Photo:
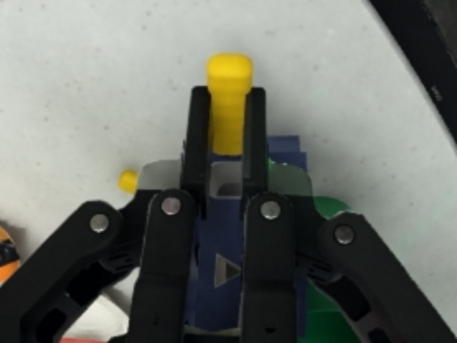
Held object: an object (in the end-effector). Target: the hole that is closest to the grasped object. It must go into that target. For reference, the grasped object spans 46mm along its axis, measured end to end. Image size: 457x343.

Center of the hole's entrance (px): x=229, y=179
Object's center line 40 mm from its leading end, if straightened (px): x=212, y=98
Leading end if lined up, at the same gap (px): x=228, y=176
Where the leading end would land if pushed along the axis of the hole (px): x=229, y=151

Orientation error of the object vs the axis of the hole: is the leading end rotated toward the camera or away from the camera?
Toward

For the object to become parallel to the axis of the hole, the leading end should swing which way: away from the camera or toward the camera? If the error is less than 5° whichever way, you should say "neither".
Away

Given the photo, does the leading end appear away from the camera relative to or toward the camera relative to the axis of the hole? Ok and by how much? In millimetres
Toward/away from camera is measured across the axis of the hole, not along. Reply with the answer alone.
Away, 11 mm

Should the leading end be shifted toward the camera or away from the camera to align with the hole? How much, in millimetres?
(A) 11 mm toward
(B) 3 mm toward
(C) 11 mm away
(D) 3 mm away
A

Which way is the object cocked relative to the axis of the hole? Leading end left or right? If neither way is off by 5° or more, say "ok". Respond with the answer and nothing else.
Left
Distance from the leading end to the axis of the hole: 11 mm
